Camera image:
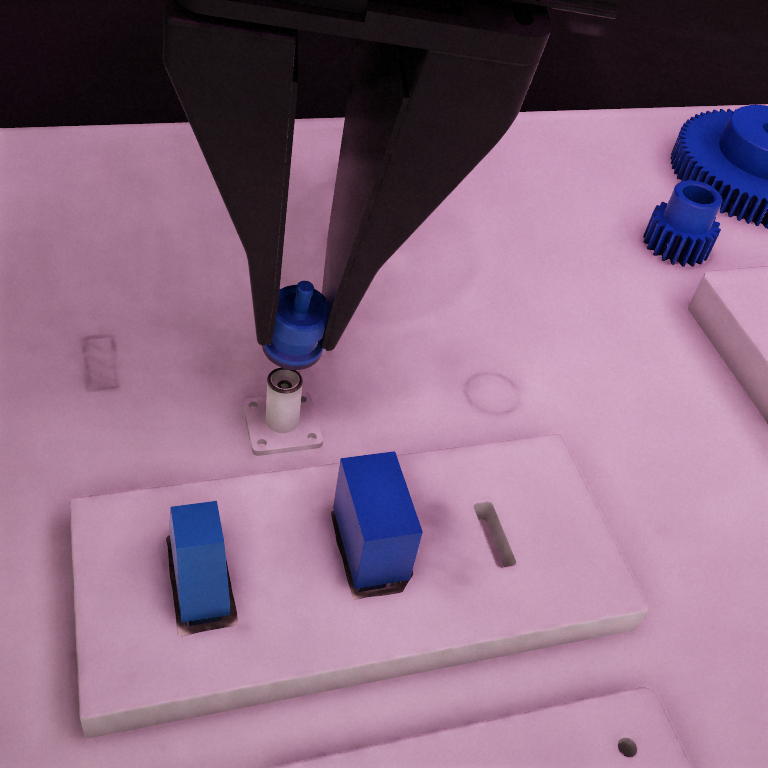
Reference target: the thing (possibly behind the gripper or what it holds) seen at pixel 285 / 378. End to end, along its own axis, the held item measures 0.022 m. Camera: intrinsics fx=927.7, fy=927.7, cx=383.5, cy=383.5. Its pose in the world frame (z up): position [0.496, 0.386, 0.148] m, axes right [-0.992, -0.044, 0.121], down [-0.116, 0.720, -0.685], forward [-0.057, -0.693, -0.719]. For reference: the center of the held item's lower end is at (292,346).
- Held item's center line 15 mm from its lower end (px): (301,306)
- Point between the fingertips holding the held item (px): (293,328)
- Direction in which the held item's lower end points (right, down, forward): [-0.21, 0.56, 0.80]
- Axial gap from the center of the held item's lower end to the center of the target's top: 6.7 mm
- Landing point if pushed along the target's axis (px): (290,366)
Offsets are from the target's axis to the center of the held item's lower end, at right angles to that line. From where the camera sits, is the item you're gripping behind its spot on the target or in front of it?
Behind
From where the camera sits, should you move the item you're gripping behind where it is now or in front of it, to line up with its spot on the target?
In front
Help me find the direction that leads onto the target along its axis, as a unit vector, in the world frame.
[0.00, 0.00, -1.00]
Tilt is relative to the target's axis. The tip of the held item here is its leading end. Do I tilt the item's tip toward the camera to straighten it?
Yes.
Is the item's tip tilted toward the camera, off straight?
No.
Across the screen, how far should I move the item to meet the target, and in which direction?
1.2 mm to the left
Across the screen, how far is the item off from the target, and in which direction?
1.2 mm to the right
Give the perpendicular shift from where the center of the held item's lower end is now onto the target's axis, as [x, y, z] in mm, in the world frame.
[0.9, 4.4, 0.0]
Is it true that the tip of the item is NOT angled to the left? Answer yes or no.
no
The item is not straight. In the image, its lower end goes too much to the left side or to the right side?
left
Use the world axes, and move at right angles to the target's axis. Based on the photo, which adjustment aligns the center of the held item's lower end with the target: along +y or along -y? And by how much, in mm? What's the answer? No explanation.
4.4 mm +y
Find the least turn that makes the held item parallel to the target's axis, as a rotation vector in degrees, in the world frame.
[8, 6, 0]
